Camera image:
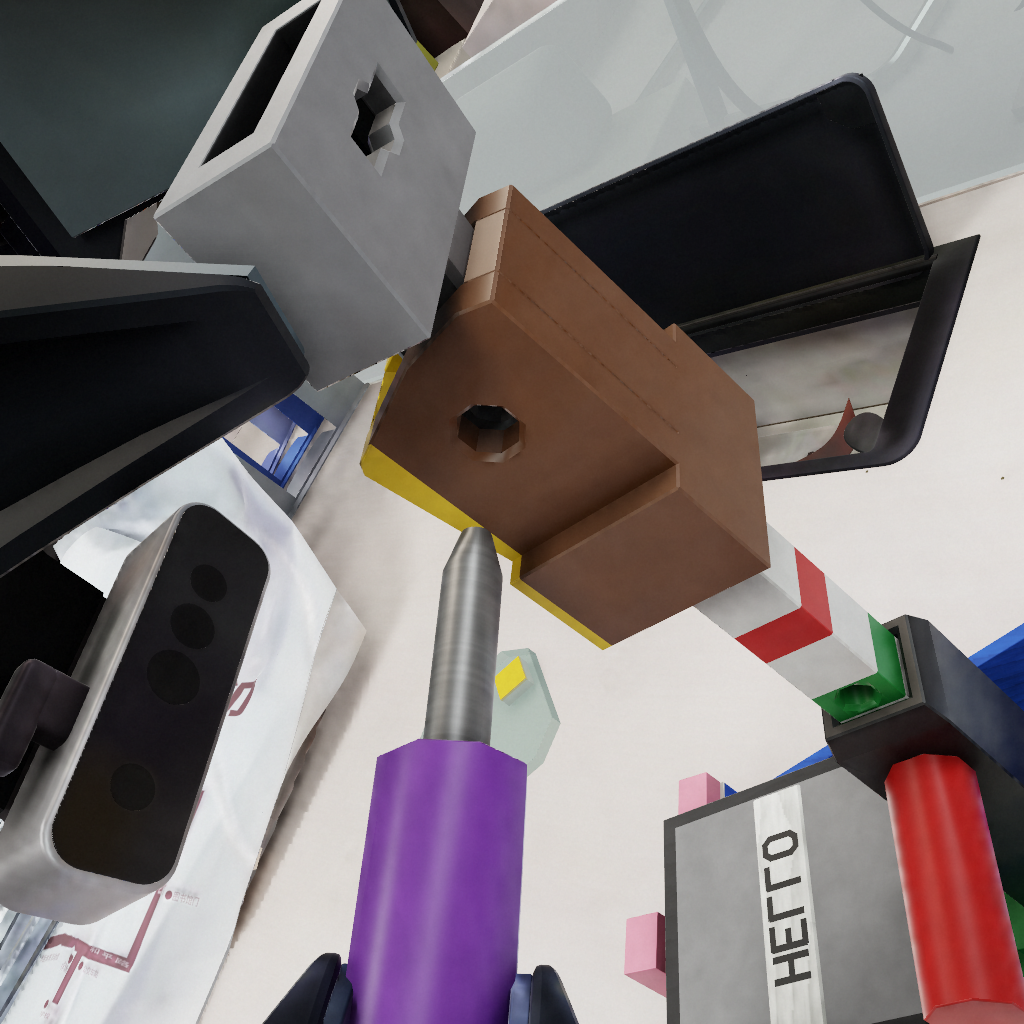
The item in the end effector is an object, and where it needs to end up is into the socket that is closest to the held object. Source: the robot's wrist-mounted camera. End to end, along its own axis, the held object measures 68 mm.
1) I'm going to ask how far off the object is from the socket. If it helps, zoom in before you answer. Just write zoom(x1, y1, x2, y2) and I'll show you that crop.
zoom(320, 350, 780, 810)
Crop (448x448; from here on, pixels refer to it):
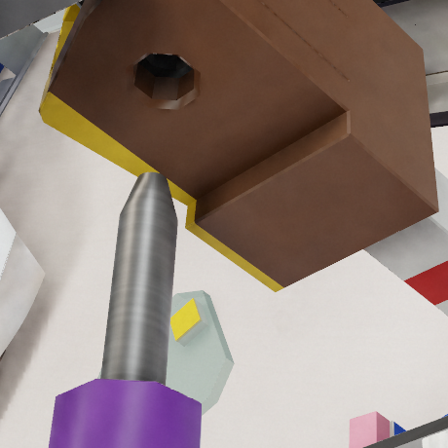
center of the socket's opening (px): (163, 81)
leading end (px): (152, 179)
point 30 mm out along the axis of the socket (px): (133, 279)
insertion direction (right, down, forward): [0.08, -0.72, 0.69]
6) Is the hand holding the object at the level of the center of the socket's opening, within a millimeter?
no
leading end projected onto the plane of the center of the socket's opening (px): (159, 132)
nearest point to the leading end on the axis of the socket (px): (156, 128)
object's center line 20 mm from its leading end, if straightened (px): (133, 314)
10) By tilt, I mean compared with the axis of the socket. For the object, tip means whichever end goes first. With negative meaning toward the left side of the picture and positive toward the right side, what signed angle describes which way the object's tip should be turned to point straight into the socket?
+2°
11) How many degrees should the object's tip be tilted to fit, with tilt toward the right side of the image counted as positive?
2°
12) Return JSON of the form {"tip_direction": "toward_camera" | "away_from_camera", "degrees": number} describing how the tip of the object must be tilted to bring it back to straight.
{"tip_direction": "away_from_camera", "degrees": 6}
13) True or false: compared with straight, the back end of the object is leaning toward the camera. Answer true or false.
false
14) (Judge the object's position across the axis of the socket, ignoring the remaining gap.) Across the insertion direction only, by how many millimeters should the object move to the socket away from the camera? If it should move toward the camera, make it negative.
-9 mm
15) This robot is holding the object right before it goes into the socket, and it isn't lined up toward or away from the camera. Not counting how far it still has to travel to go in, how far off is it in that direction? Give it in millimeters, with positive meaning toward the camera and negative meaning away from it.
-9 mm
